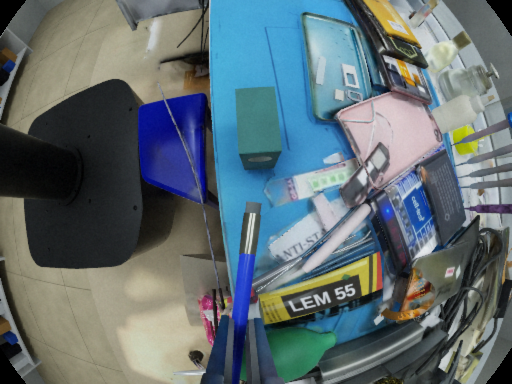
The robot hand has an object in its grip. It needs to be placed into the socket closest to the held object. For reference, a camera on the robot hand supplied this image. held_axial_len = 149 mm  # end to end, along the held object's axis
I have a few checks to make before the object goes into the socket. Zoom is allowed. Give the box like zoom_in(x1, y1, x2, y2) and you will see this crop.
zoom_in(170, 130, 330, 290)
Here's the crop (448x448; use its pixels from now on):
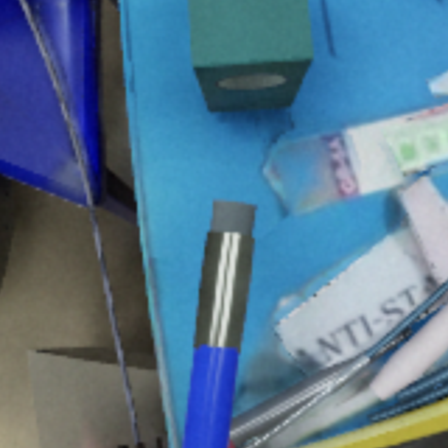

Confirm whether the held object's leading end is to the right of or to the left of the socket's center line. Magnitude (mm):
5 mm left

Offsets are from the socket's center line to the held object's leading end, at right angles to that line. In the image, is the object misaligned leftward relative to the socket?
Yes

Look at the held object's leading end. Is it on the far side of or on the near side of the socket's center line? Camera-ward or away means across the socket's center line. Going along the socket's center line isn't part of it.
near side

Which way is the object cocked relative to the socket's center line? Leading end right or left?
right

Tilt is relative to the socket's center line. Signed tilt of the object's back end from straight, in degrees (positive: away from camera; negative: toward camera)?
-7°

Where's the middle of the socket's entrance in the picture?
x=252, y=82

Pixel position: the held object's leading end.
x=235, y=203

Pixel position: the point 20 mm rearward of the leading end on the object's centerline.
x=222, y=308

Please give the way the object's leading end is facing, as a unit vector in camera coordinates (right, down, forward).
[0.12, -0.98, 0.18]

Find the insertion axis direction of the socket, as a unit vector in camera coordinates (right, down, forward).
[-0.07, -1.00, 0.06]

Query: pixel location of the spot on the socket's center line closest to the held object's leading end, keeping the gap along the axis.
x=261, y=202

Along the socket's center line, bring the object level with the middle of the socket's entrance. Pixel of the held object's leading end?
x=225, y=64

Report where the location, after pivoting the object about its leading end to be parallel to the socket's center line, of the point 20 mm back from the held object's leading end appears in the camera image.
x=242, y=307

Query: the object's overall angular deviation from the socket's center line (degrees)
13
